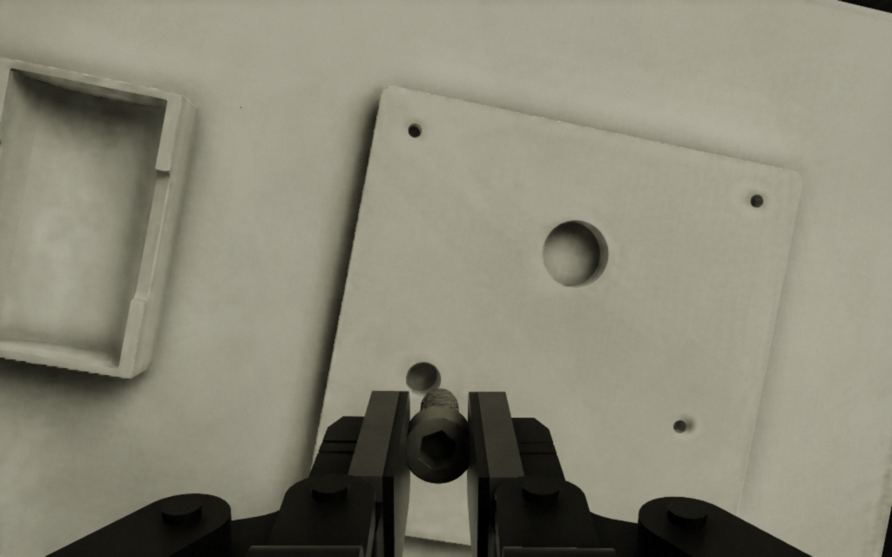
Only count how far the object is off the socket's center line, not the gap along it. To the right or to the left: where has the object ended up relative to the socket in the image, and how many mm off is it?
To the right, 0.7 mm

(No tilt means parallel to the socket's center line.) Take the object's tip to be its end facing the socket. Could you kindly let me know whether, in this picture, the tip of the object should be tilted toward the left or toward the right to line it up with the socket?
The tip should be tilted toward the left.

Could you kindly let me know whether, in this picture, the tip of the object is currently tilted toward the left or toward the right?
The tip is tilted toward the right.

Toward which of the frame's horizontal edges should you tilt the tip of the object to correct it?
Toward the bottom edge
